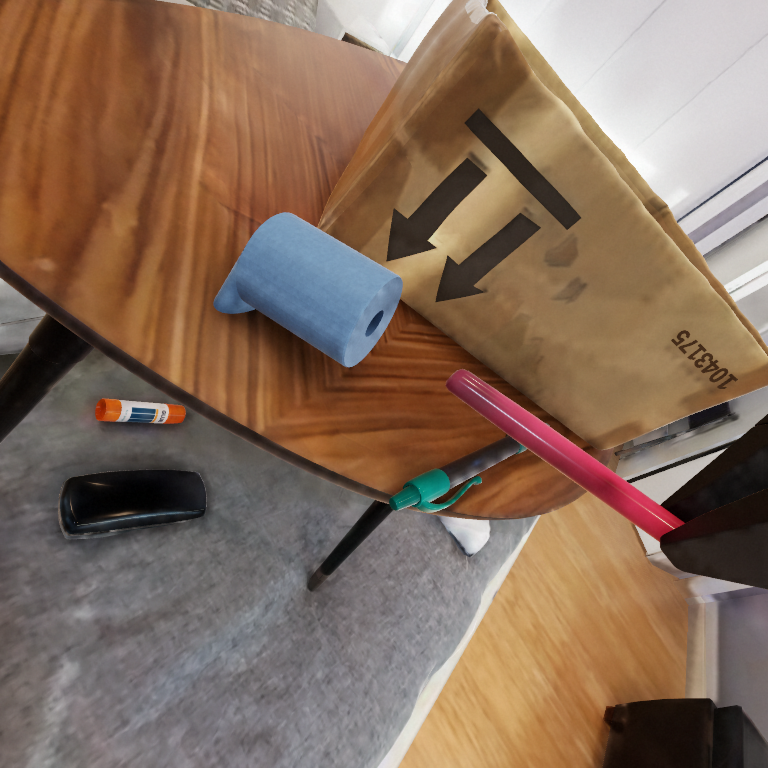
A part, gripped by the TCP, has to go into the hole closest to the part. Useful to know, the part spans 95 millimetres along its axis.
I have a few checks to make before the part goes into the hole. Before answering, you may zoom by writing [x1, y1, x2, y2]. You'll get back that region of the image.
[310, 240, 600, 530]
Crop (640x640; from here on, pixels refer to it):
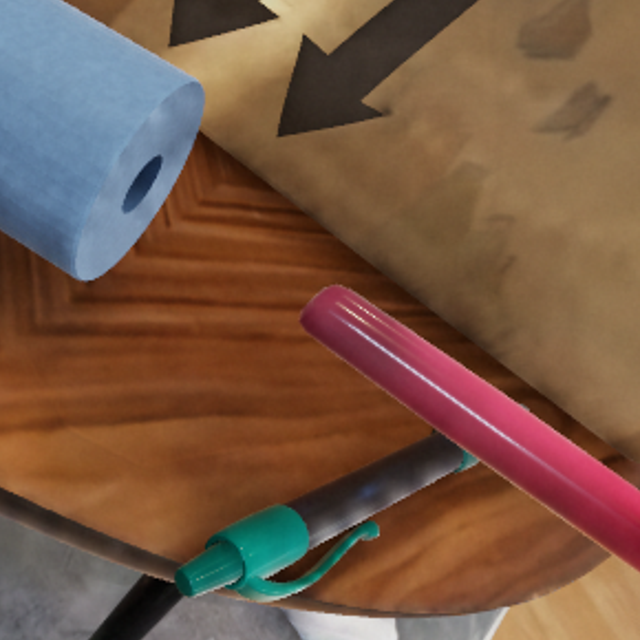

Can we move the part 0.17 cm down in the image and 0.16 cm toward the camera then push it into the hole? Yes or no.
No. That move goes the wrong way. Tilt the part's tail end 4° up in the image and 3° toward the camera, pivoting on its leading end. Shift the part 0.17 cm up in the image and 0.16 cm toward the camera. Then guide it straight in.
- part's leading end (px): (308, 299)
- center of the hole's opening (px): (142, 184)
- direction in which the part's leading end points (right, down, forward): [-0.80, -0.59, 0.12]
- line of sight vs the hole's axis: 74°
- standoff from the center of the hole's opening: 3.05 cm
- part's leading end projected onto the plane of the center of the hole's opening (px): (139, 195)
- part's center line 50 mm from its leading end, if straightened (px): (617, 490)
